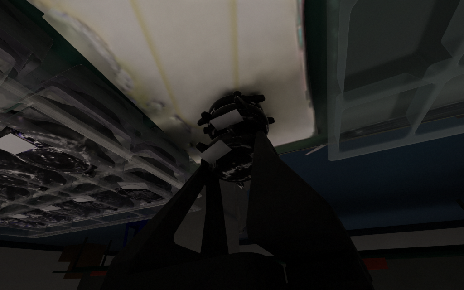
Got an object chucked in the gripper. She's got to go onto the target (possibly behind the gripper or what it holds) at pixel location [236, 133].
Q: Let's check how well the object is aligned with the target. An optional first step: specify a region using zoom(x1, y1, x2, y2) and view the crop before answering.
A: zoom(180, 90, 290, 200)
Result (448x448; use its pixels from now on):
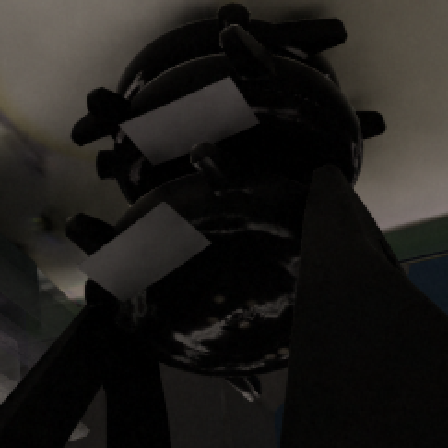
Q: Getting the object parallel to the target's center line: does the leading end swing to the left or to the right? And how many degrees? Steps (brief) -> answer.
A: Leading end at (230, 261)
10 mm back along its center line: (231, 303)
If it were straight, that would be at (232, 310)
The difference has a component of 0.9 px to the left
At about 5.87 px/mm, that's 0.9 / 5.87 = 0.2 mm
Its back end leans asin(0.2 / 10) = 1° that way, so its leading end points to the right
Answer: left, 1°
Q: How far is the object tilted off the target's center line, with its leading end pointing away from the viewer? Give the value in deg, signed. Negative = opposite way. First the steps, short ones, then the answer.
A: If it were straight, the object would be seen about 56° from end-on
It's seen about 44° from end-on
Its back end leans 56 - 44 = 12° toward the viewer, so its leading end points away from the viewer
Answer: 12
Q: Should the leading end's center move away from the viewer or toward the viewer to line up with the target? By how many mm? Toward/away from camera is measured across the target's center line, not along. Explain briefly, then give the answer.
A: Leading end at (230, 261), target at (229, 178)
Gap along the axis ≈ 8.9 mm
Pushed straight on, it lands at (228, 222)
Its miss has a component of 43.2 px away from the viewer
Scale that way ≈ 3.49 px/mm
Offset = 43.2 / 3.49 = 12.4 mm
Answer: toward, 12.4 mm
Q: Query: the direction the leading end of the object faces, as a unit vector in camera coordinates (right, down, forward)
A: [0.00, -0.66, 0.75]
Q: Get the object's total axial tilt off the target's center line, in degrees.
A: 12°
